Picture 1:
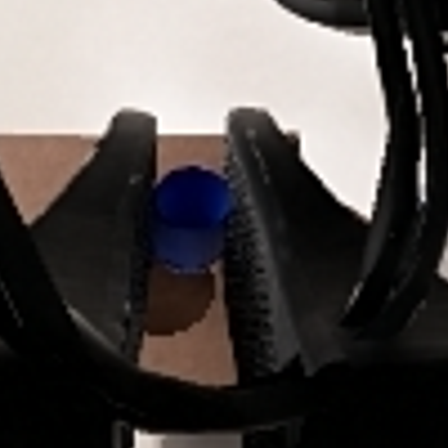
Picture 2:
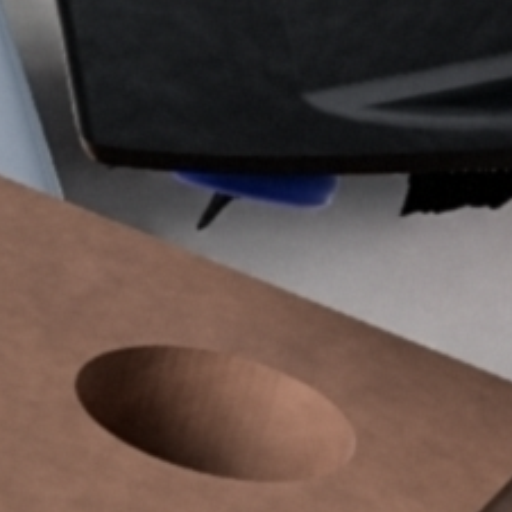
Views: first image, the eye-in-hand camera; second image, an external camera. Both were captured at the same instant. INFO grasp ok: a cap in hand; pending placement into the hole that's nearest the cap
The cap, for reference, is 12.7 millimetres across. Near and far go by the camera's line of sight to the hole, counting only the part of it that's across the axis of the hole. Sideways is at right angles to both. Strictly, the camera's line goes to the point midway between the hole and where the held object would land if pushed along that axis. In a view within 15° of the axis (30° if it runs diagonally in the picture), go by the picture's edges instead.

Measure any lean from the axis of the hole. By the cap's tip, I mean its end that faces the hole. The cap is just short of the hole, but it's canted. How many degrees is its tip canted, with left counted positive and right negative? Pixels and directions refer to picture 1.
+15°
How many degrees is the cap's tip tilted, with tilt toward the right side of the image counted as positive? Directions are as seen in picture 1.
-15°
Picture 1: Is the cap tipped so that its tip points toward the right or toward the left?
Its tip points toward the left.
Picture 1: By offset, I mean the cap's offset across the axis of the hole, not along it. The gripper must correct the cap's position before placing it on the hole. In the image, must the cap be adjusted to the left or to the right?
To the left
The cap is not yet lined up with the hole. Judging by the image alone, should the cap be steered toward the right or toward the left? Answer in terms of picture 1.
Toward the left
